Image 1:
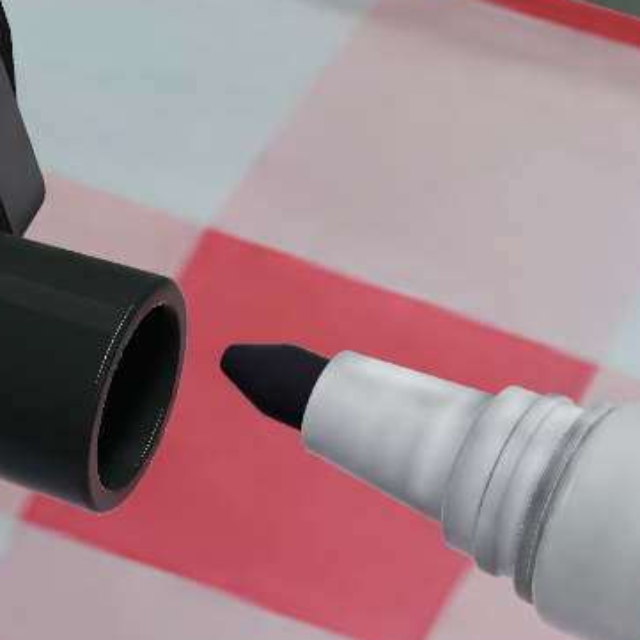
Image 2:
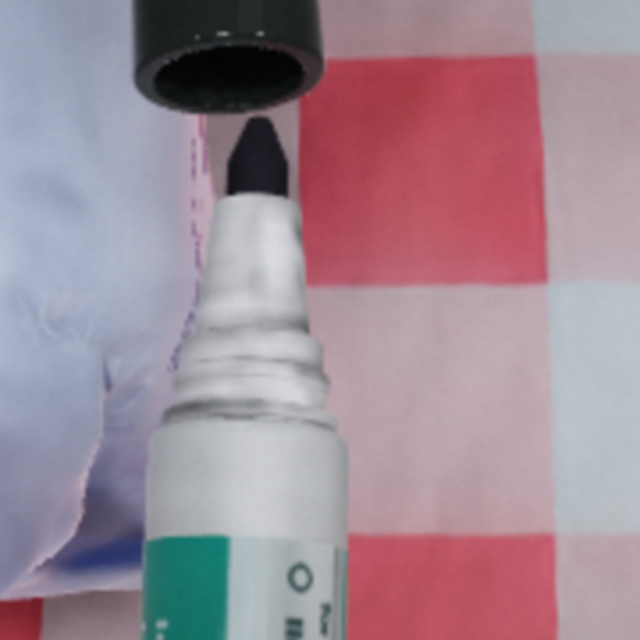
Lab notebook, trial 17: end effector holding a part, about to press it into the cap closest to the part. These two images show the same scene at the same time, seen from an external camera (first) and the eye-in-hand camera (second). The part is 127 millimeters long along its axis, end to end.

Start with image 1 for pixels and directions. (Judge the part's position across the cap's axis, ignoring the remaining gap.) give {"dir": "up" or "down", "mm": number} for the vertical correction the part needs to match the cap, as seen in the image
{"dir": "down", "mm": 4}
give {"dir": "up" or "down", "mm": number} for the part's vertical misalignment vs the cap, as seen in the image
{"dir": "up", "mm": 4}
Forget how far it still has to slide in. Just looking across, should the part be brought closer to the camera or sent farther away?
farther away
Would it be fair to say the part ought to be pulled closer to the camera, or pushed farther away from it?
pushed
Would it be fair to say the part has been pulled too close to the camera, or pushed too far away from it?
pulled
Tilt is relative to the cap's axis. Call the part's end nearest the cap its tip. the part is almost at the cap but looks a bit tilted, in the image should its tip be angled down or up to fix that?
its tip should be angled down.
